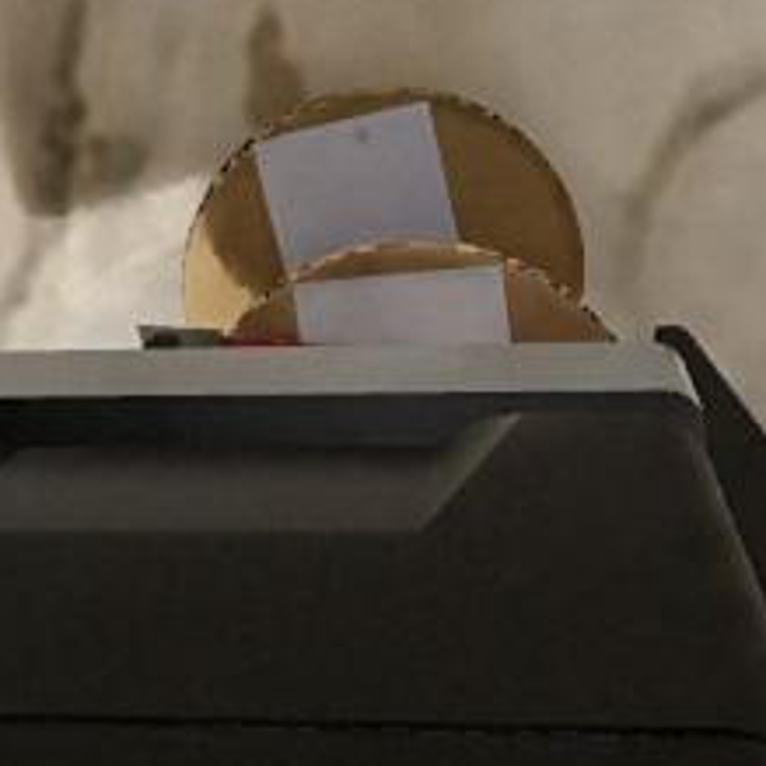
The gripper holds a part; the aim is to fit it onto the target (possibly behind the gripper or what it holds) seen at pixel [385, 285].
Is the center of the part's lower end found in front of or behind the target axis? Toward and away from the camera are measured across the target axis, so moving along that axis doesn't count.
Behind
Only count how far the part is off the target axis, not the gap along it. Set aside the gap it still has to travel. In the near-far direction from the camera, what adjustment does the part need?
Move it nearer the camera.
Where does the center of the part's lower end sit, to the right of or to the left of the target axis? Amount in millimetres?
Left, 4 mm
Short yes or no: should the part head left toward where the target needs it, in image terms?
No
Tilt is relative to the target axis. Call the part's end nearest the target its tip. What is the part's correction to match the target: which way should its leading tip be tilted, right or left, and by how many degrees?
Left, 8.2 degrees
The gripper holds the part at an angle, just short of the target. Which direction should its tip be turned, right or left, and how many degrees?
Left, 8.2 degrees
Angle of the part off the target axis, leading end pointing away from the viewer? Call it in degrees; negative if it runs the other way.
12.6
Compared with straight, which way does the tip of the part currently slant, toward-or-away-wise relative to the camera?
Away from the camera
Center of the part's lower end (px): (420, 472)
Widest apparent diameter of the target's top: 407 px
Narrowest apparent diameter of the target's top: 368 px
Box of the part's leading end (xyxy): [187, 239, 664, 695]
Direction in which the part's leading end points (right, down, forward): [0.13, -0.12, 0.98]
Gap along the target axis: 32 mm
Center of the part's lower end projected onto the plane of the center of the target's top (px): (380, 350)
